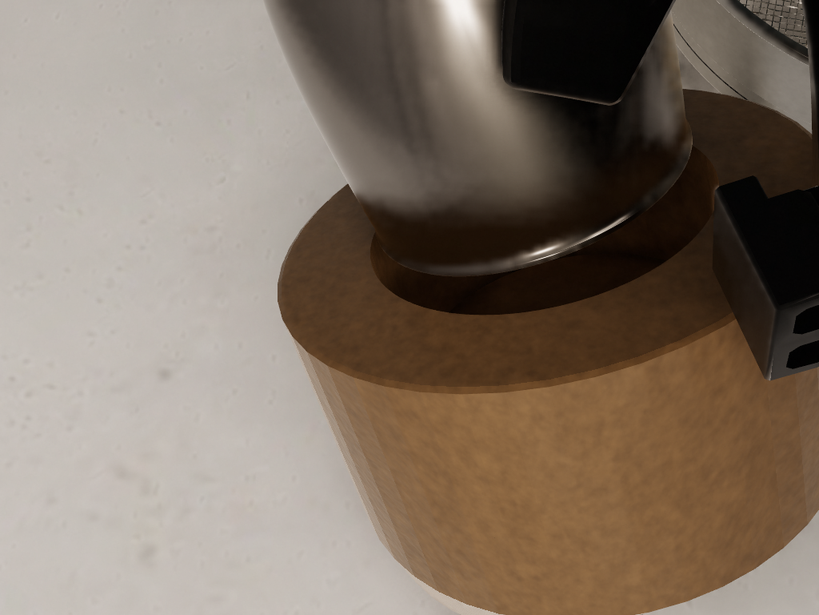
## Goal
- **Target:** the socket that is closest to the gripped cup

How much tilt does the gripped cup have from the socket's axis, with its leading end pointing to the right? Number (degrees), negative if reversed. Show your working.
Leading end at (528, 180)
30 mm back along its center line: (484, 53)
If it were straight, that would be at (496, 49)
The difference has a component of 12.7 px to the left
At about 5.05 px/mm, that's 12.7 / 5.05 = 2.5 mm
Its tail end leans asin(2.5 / 30) = 5° that way, so its leading end points to the right
=> 5

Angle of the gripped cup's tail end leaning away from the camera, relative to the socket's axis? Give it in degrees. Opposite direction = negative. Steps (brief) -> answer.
Leading end at (528, 180)
30 mm back along its center line: (484, 53)
If it were straight, that would be at (496, 49)
The difference has a component of 0.0 px nearer to the camera
At about 1.72 px/mm, that's 0.0 / 1.72 = 0.0 mm
Its tail end leans asin(0.0 / 30) = 0° that way
=> 0

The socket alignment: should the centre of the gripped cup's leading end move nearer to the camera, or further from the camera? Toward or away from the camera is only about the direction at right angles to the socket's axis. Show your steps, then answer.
Leading end at (528, 180), socket at (537, 209)
Gap along the axis ≈ 5.4 mm
Pushed straight in, it lands at (533, 201)
Its miss has a component of 8.3 px further from the camera
Scale that way ≈ 2.21 px/mm
Offset = 8.3 / 2.21 = 3.8 mm
=> Nearer

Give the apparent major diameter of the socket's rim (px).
357 px

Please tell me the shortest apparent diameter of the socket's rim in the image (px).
172 px

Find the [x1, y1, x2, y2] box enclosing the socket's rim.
[371, 126, 717, 315]

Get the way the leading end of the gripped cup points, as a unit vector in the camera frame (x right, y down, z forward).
[0.35, 0.78, 0.52]

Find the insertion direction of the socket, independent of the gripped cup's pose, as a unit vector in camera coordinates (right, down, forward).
[0.27, 0.80, 0.53]
